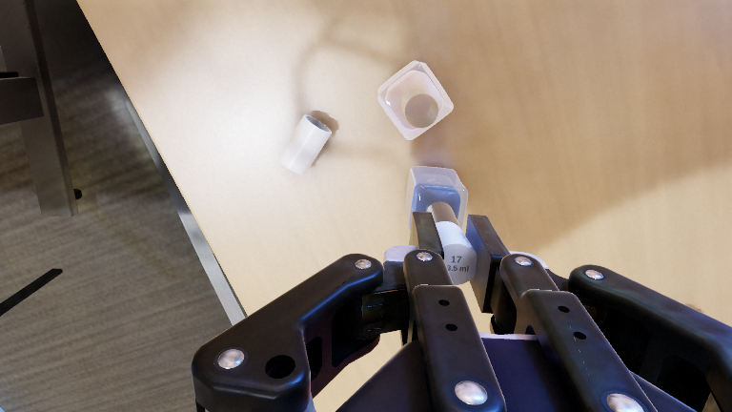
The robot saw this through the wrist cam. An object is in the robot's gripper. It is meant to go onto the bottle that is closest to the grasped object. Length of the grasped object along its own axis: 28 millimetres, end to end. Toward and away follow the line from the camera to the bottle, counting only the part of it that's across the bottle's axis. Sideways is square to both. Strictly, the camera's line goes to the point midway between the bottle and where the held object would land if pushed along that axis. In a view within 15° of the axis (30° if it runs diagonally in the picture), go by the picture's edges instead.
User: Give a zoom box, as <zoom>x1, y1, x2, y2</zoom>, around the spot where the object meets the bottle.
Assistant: <zoom>400, 190, 500, 290</zoom>
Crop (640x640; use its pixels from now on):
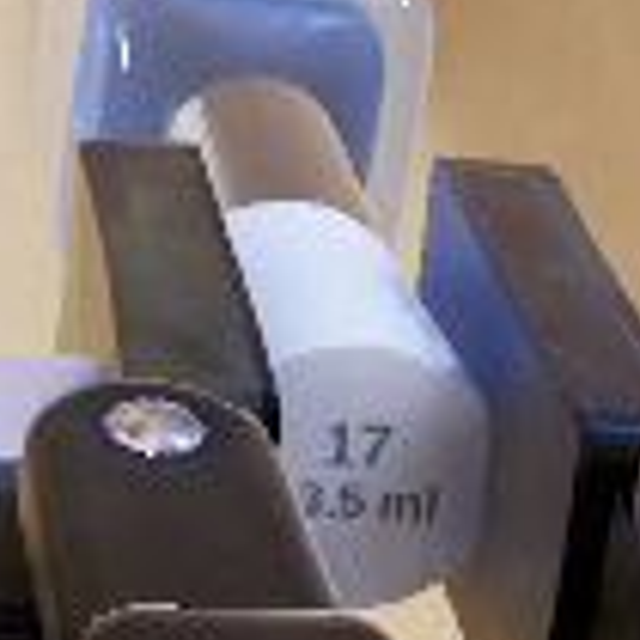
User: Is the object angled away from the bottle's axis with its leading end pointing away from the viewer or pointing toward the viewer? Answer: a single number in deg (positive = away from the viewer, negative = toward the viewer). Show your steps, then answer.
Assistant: If it were straight, the object would be seen about 26° from end-on
It's seen about 20° from end-on
Its back end leans 26 - 20 = 6° toward the viewer, so its leading end points away from the viewer
=> +6
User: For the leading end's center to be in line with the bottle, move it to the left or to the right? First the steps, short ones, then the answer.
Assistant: Leading end at (280, 325), bottle at (299, 291)
Gap along the axis ≈ 3.4 mm
Pushed straight on, it lands at (272, 304)
Its miss has a component of 28.8 px to the left
Scale that way ≈ 15.06 px/mm
Offset = 28.8 / 15.06 = 1.9 mm
=> Right
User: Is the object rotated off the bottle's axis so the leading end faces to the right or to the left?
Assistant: Left
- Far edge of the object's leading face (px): (321, 440)
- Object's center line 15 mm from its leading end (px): (318, 403)
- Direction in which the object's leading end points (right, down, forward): [0.03, -0.23, 0.97]
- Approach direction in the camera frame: [0.03, -0.34, 0.94]
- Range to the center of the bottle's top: 18.5 cm
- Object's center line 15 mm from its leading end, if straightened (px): (315, 429)
